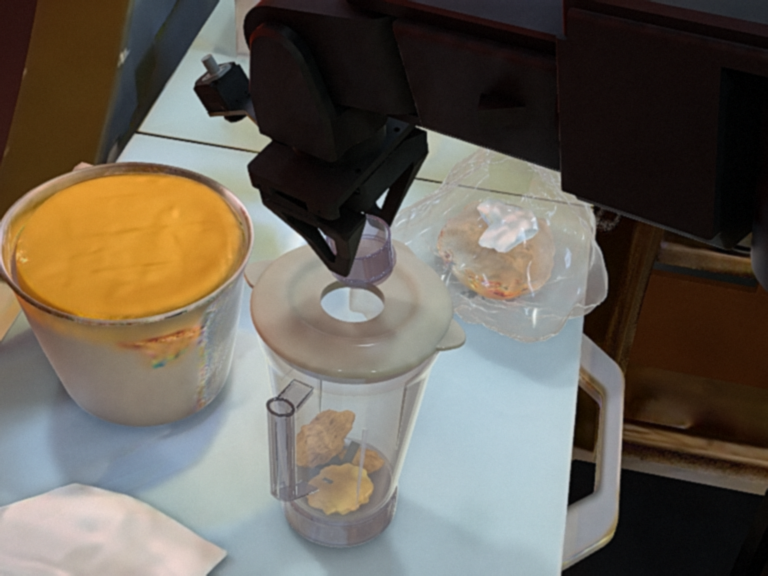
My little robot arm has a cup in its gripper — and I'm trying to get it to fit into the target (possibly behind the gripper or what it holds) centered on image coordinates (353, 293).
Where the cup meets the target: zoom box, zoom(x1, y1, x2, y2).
zoom(230, 150, 530, 450)
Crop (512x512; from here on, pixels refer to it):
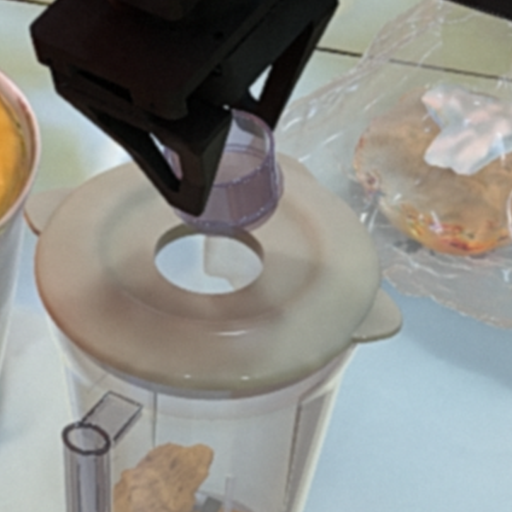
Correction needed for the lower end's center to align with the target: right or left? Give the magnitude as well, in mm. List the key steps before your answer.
Lower end at (227, 201), target at (210, 244)
Gap along the axis ≈ 21.8 mm
Pushed straight in, it lands at (224, 243)
Its miss has a component of 14.2 px right
Scale that way ≈ 2.51 px/mm
Offset = 14.2 / 2.51 = 5.7 mm
Answer: 5.7 mm left
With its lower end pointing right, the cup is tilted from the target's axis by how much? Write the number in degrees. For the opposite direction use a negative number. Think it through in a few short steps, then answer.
Lower end at (227, 201)
20 mm back along its center line: (221, 164)
If it were straight, that would be at (230, 161)
The difference has a component of 9.0 px left
At about 2.6 px/mm, that's 9.0 / 2.6 = 3.5 mm
Its rear end leans asin(3.5 / 20) = 10° that way, so its lower end points right
Answer: 10
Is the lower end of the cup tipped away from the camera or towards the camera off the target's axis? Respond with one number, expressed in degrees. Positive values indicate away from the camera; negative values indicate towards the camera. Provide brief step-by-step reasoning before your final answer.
Lower end at (227, 201)
20 mm back along its center line: (221, 164)
If it were straight, that would be at (230, 161)
The difference has a component of 3.0 px towards the camera
At about 1.63 px/mm, that's 3.0 / 1.63 = 1.8 mm
Its rear end leans asin(1.8 / 20) = 5° that way, so its lower end points away from the camera
Answer: 5
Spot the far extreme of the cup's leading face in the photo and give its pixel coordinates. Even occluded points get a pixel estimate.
(229, 165)
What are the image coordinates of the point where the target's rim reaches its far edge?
(215, 172)
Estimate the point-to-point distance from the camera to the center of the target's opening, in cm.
80.2 cm
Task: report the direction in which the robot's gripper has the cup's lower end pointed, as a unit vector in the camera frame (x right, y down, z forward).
[0.11, 0.69, 0.71]
